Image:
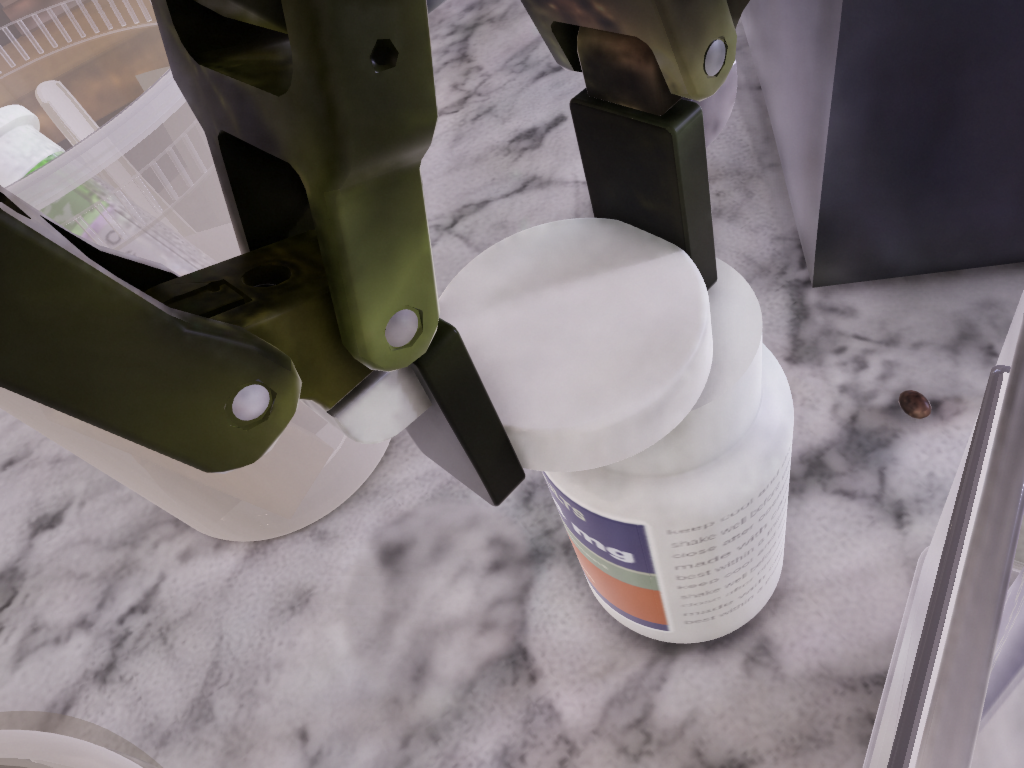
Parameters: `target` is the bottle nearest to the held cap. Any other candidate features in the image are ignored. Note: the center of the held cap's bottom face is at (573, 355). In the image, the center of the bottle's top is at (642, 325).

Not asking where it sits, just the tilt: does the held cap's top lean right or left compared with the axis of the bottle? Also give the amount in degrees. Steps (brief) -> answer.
Bottom at (573, 355)
10 mm back along its center line: (562, 317)
If it were straight, that would be at (562, 317)
The difference has a component of 0.6 px left
At about 6.17 px/mm, that's 0.6 / 6.17 = 0.1 mm
Its top leans asin(0.1 / 10) = 1° that way, so its bottom points right
Answer: 1° left

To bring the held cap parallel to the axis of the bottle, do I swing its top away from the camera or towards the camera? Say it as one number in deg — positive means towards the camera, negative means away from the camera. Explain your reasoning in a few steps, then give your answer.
Bottom at (573, 355)
10 mm back along its center line: (562, 317)
If it were straight, that would be at (562, 317)
The difference has a component of 0.5 px away from the camera
At about 4.56 px/mm, that's 0.5 / 4.56 = 0.1 mm
Its top leans asin(0.1 / 10) = 1° that way, so its bottom points towards the camera
Answer: 1

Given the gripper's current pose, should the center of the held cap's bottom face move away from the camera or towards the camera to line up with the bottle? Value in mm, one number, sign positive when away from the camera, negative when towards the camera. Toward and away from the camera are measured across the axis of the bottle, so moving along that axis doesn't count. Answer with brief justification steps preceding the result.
Bottom at (573, 355), bottle at (642, 325)
Gap along the axis ≈ 3.0 mm
Pushed straight on, it lands at (576, 366)
Its miss has a component of 25.8 px towards the camera
Scale that way ≈ 4.36 px/mm
Offset = 25.8 / 4.36 = 5.9 mm
Answer: 5.9

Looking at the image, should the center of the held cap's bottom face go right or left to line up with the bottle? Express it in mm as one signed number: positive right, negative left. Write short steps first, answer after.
Bottom at (573, 355), bottle at (642, 325)
Gap along the axis ≈ 3.0 mm
Pushed straight on, it lands at (576, 366)
Its miss has a component of 73.6 px left
Scale that way ≈ 5.72 px/mm
Offset = 73.6 / 5.72 = 12.9 mm
Answer: 12.9
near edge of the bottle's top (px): (666, 418)
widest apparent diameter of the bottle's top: 233 px
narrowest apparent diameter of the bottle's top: 174 px
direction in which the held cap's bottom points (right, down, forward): [0.24, 0.60, 0.77]
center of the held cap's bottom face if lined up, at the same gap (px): (641, 314)
